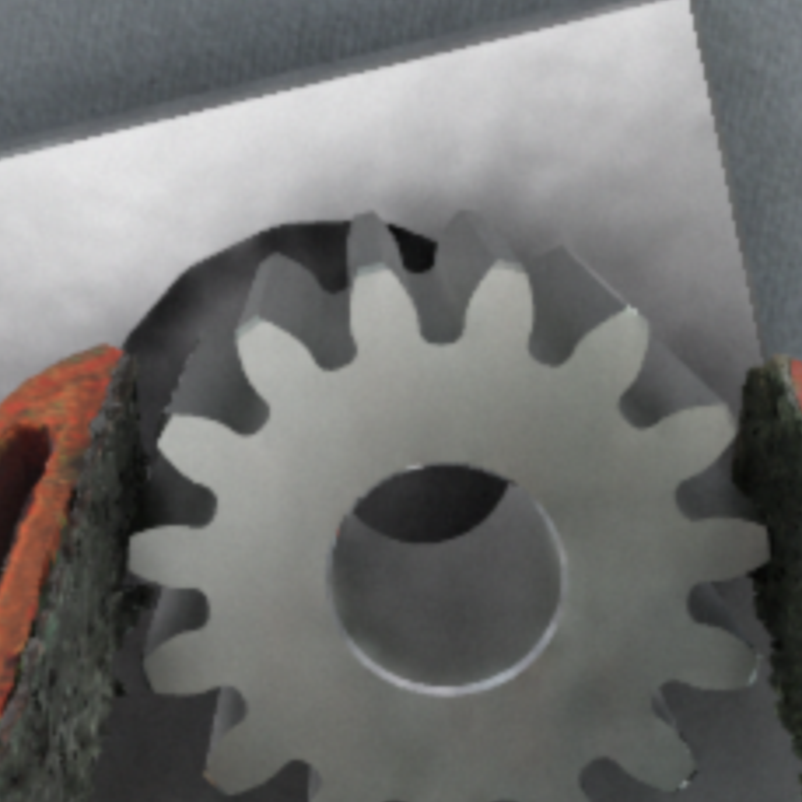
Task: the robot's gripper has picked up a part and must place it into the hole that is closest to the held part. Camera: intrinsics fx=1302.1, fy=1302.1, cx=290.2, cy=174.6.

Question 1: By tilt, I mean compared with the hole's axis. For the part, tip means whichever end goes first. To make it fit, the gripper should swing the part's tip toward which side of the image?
Left
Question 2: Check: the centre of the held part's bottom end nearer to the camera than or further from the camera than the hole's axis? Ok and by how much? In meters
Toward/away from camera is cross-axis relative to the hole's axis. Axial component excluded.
0.003 m nearer
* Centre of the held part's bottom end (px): (421, 455)
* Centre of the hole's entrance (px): (336, 456)
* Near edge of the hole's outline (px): (277, 225)
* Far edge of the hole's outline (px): (393, 679)
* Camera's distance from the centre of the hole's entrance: 12.8 cm
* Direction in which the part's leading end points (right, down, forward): [0.04, -0.11, 0.99]
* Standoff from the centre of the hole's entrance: 0.015 m
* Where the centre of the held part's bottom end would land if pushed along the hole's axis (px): (403, 404)
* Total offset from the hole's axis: 0.008 m
